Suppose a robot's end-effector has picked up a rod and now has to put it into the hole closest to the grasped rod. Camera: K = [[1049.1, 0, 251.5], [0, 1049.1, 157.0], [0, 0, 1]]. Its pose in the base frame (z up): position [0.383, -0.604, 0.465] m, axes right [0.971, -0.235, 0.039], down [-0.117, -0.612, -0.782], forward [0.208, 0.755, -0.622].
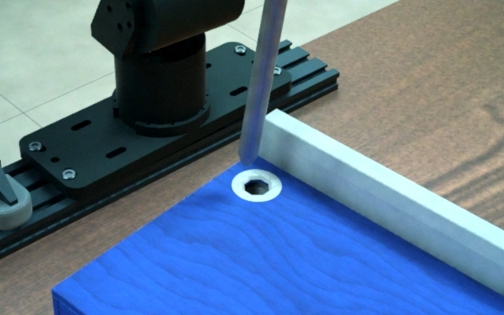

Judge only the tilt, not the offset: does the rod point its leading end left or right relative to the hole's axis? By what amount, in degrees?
6.3 deg left
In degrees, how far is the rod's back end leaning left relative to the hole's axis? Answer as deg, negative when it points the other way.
-6.3
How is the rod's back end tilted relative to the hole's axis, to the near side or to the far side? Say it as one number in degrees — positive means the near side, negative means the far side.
-2.9
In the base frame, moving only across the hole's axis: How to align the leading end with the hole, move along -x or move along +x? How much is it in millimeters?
4.8 mm +x
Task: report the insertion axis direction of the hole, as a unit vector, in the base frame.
[0.00, 0.00, -1.00]
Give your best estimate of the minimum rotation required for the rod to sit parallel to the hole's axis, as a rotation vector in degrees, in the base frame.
[1, -7, 0]
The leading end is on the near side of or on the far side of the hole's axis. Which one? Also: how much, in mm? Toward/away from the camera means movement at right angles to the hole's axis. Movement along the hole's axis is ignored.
2.9 mm to the near side
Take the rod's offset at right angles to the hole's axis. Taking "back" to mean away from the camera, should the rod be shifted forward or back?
back
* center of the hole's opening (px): [256, 185]
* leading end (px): [246, 164]
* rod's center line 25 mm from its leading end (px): [257, 105]
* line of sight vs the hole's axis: 50.0 deg
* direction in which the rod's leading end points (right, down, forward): [-0.15, 0.80, 0.58]
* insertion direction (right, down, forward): [-0.04, 0.78, 0.62]
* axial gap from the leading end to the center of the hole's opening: 11.8 mm
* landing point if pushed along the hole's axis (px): [245, 189]
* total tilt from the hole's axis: 6.9 deg
